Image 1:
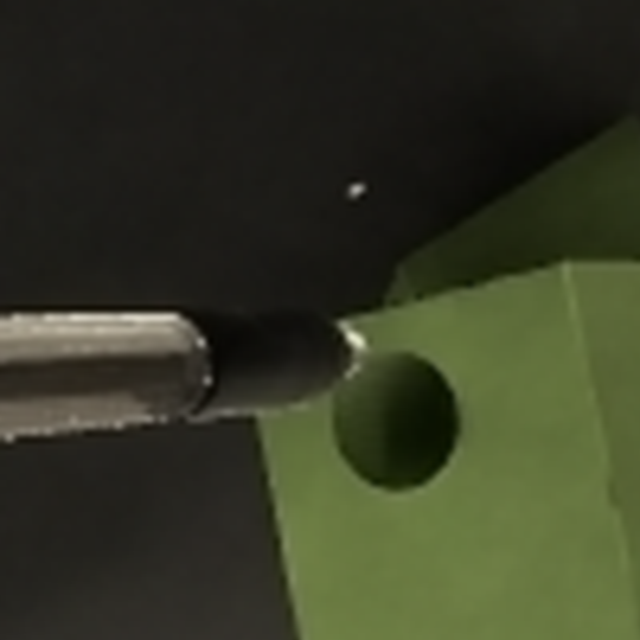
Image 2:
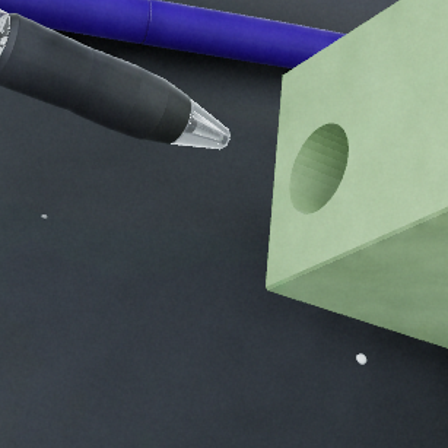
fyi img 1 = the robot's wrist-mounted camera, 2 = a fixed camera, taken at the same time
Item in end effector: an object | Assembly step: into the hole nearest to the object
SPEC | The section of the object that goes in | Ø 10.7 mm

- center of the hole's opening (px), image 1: (395, 421)
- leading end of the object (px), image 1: (353, 352)
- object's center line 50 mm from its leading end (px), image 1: (107, 369)
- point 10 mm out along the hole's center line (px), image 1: (356, 425)
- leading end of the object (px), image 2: (224, 139)
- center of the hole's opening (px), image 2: (318, 168)
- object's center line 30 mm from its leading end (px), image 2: (57, 70)
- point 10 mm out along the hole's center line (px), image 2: (268, 148)
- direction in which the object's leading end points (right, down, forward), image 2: [0.77, 0.33, 0.55]
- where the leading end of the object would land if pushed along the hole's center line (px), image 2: (291, 166)
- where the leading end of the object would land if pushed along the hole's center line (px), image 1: (407, 348)
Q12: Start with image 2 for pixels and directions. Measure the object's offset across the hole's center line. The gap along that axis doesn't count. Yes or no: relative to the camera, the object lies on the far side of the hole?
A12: Yes
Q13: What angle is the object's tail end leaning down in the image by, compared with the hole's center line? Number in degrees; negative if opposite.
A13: -1
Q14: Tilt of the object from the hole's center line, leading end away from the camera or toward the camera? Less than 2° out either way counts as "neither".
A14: neither
